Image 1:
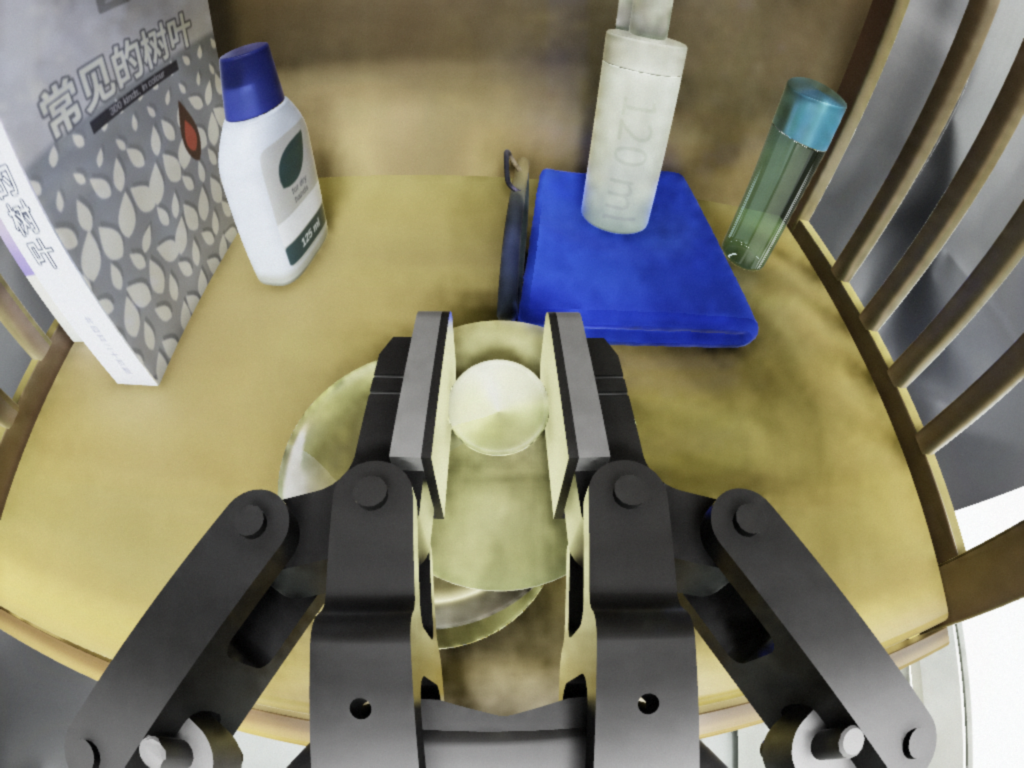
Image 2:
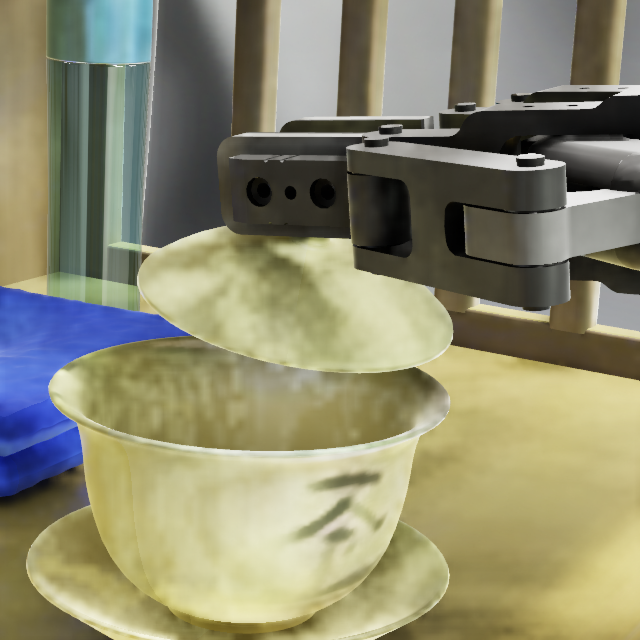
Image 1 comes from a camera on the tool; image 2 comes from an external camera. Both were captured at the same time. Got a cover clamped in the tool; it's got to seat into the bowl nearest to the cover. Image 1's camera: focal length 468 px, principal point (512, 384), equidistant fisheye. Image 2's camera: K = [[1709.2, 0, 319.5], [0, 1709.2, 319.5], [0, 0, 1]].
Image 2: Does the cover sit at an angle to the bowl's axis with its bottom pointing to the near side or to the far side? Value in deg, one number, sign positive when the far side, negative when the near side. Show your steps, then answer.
Bottom at (296, 302)
10 mm back along its center line: (303, 263)
If it were straight, that would be at (298, 261)
The difference has a component of 1.3 px to the near side
At about 0.92 px/mm, that's 1.3 / 0.92 = 1.4 mm
Its upper end leans asin(1.4 / 10) = 8° that way, so its bottom points to the far side
Answer: +8
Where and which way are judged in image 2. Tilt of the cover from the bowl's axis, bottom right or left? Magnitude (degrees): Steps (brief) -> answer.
Bottom at (296, 302)
10 mm back along its center line: (303, 263)
If it were straight, that would be at (298, 261)
The difference has a component of 5.8 px right
At about 4.32 px/mm, that's 5.8 / 4.32 = 1.3 mm
Its upper end leans asin(1.3 / 10) = 7° that way, so its bottom points left
Answer: 7 degrees left
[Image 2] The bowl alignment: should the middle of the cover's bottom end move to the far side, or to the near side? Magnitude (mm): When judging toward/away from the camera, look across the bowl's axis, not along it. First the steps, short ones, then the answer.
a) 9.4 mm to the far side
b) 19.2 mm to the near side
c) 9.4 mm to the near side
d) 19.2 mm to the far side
Image 2: bottom at (296, 302), bowl at (249, 389)
Image 1: bottom at (499, 445), bowl at (421, 472)
Let g be the gap along the axis, d the offset away from image 2's camera, and s the offset to the right in image 2
s ≈ 9.8 mm
In image 2 it looks 20.7 mm out along the axis: 0.96 g + 0.28 d = 20.7
In image 1 it looks 21.1 mm across the axis (right is positive): 0.97 d + 0.25 s = 21.1
Solving: g = 16.0 mm, d = 19.2 mm
Answer: b
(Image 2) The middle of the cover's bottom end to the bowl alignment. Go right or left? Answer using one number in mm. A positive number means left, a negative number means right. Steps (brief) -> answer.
Bottom at (296, 302), bowl at (249, 389)
Gap along the axis ≈ 15.9 mm
Pushed straight in, it lands at (292, 368)
Its miss has a component of 42.6 px right
Scale that way ≈ 4.35 px/mm
Offset = 42.6 / 4.35 = 9.8 mm
Answer: +9.8
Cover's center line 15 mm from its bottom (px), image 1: (498, 427)
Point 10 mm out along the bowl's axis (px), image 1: (418, 457)
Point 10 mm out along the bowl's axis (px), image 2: (251, 346)
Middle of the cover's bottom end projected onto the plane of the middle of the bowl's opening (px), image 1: (496, 470)
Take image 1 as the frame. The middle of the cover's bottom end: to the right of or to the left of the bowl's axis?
Right
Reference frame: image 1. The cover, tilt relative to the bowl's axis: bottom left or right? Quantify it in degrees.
4 degrees right
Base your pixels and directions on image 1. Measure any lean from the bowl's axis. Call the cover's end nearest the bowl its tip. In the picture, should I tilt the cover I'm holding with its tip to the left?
Yes
